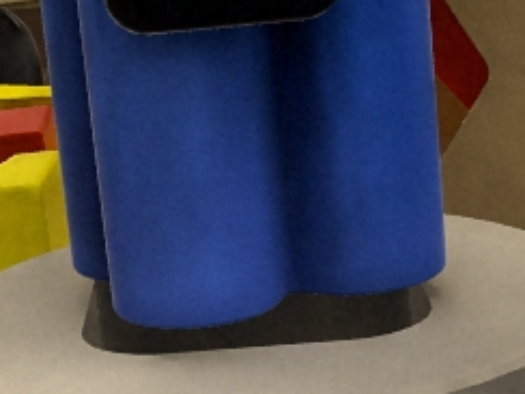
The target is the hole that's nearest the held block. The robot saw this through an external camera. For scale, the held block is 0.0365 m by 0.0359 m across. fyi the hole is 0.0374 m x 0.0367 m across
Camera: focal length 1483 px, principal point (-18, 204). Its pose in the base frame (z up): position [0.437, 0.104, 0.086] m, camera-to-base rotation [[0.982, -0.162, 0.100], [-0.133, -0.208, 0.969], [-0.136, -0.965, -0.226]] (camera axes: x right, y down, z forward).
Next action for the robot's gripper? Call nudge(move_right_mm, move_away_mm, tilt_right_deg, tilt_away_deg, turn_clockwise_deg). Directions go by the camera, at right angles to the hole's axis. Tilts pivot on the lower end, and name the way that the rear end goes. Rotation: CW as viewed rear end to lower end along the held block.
nudge(-0.3, -0.3, 0, 1, 19)

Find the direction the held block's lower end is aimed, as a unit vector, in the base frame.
[0.01, 0.02, -1.00]

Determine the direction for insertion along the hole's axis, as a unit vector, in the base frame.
[0.00, 0.00, -1.00]

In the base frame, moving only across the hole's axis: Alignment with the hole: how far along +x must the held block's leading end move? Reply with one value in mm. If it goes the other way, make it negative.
0

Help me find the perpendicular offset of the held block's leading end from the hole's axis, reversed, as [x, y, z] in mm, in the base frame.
[-0.4, -0.2, 0.0]

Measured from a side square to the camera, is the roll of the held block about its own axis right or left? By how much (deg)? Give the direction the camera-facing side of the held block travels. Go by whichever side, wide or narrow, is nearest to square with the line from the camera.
18.5 deg right

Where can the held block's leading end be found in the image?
(249, 264)

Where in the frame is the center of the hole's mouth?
(249, 292)

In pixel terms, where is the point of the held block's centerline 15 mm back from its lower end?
(236, 135)

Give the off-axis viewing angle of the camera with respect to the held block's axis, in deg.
72.4

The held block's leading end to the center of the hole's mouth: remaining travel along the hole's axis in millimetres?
3 mm

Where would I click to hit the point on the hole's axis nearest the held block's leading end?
(247, 265)

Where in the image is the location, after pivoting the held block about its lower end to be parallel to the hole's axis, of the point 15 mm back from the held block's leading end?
(236, 135)

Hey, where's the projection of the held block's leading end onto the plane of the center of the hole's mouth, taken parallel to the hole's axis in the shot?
(252, 291)
